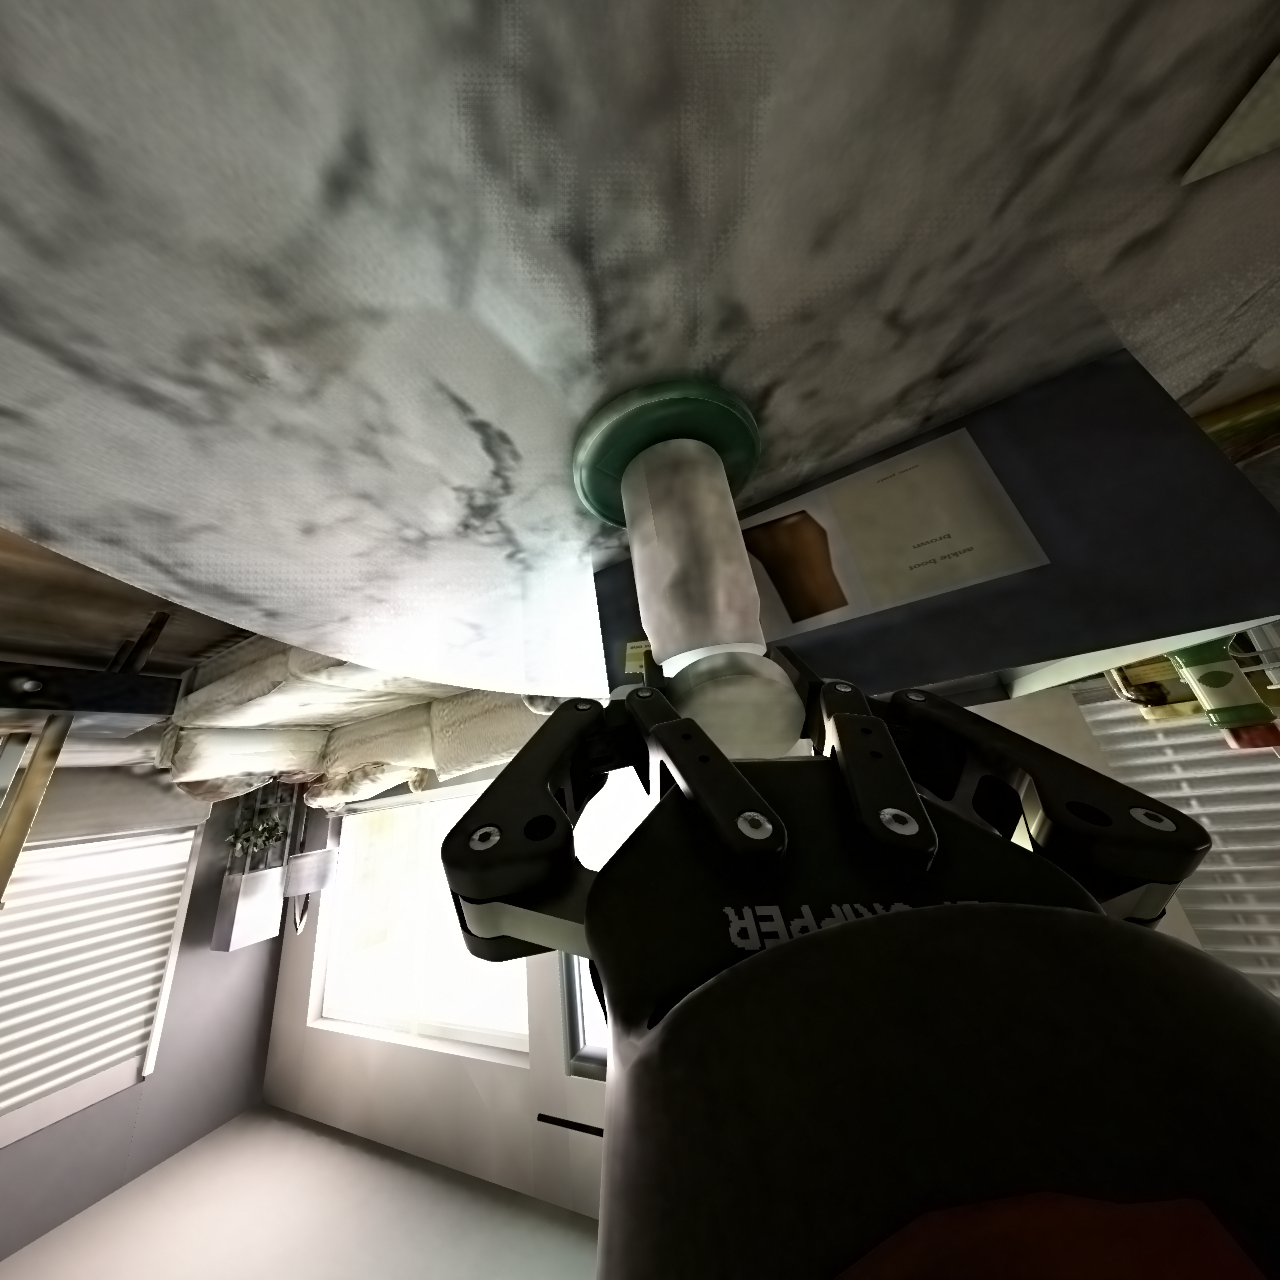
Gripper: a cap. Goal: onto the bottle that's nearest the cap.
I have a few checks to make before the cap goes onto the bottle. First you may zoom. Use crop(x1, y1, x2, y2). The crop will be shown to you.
crop(570, 550, 830, 810)
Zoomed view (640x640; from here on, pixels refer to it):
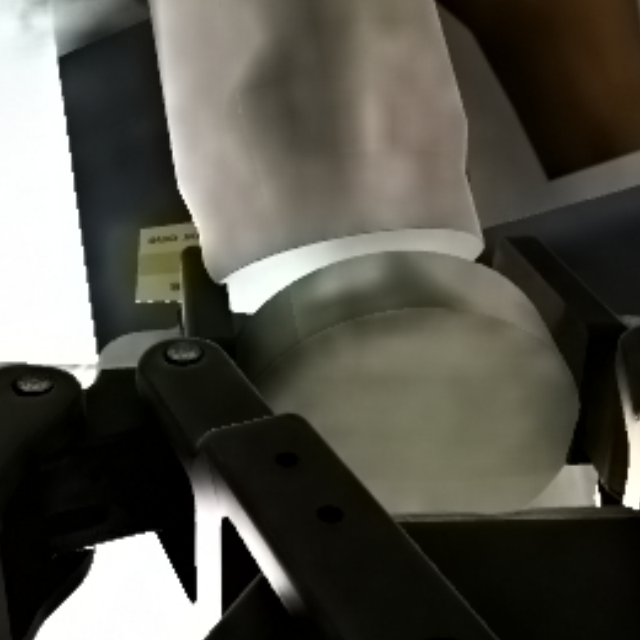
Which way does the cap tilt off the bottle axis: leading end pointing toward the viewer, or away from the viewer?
Away
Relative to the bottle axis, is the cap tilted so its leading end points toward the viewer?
No
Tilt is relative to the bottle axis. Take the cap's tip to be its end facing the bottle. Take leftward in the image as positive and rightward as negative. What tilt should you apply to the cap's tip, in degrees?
-3°
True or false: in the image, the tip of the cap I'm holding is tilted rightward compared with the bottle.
False
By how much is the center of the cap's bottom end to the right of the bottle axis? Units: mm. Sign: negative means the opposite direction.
2.3
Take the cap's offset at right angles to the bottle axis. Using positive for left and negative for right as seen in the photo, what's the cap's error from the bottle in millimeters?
-2.3 mm
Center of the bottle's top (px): (344, 276)
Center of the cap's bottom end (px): (383, 382)
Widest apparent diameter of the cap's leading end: 332 px
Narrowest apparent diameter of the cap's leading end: 238 px
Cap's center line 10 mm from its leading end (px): (397, 431)
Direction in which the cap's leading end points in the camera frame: [-0.02, -0.55, 0.84]
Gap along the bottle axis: 17.6 mm
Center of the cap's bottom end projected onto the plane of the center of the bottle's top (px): (359, 272)
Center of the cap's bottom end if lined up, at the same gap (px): (367, 385)
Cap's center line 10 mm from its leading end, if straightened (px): (397, 449)
